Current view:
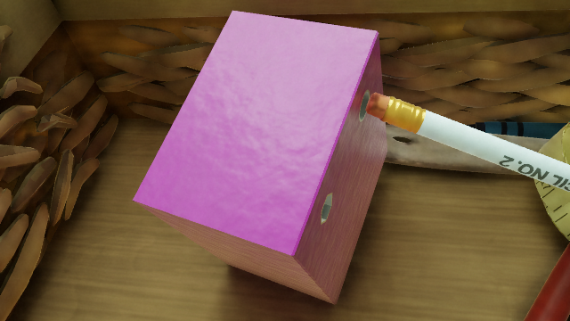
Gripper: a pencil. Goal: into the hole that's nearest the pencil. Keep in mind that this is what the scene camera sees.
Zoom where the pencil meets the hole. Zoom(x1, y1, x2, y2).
zoom(350, 20, 480, 150)
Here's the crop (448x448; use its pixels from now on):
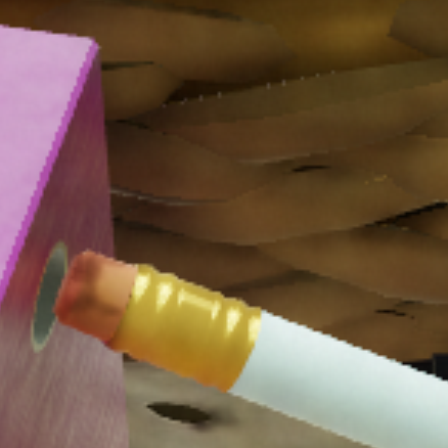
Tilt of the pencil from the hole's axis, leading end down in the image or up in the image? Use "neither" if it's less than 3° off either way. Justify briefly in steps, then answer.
Leading end at (65, 283)
20 mm back along its center line: (284, 367)
If it were straight, that would be at (305, 331)
The difference has a component of 39.4 px down in the image
At about 12.17 px/mm, that's 39.4 / 12.17 = 3.2 mm
Its rear end leans asin(3.2 / 20) = 9° that way, so its leading end points up in the image
So: Up
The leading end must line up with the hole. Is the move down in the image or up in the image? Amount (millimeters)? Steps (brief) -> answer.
Leading end at (65, 283), hole at (49, 296)
Gap along the axis ≈ 1.7 mm
Pushed straight in, it lands at (46, 279)
Its miss has a component of 16.2 px up in the image
Scale that way ≈ 11.67 px/mm
Offset = 16.2 / 11.67 = 1.4 mm
So: Down, 1.4 mm
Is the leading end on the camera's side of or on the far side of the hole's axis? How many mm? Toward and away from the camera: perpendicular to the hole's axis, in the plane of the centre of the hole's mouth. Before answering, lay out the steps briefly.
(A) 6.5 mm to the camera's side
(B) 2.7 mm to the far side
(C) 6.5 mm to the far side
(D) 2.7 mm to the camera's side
Leading end at (65, 283), hole at (49, 296)
Gap along the axis ≈ 1.7 mm
Pushed straight in, it lands at (46, 279)
Its miss has a component of 7.2 px towards the camera
Scale that way ≈ 2.63 px/mm
Offset = 7.2 / 2.63 = 2.7 mm
So: D
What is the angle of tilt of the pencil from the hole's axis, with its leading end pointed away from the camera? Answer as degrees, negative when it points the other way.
-20
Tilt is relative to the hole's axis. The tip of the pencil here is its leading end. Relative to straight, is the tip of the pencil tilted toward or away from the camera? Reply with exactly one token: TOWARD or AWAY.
TOWARD
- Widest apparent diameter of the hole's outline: 99 px
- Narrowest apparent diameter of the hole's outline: 22 px
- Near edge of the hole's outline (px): (38, 294)
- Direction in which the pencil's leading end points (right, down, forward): [-0.93, -0.36, 0.00]
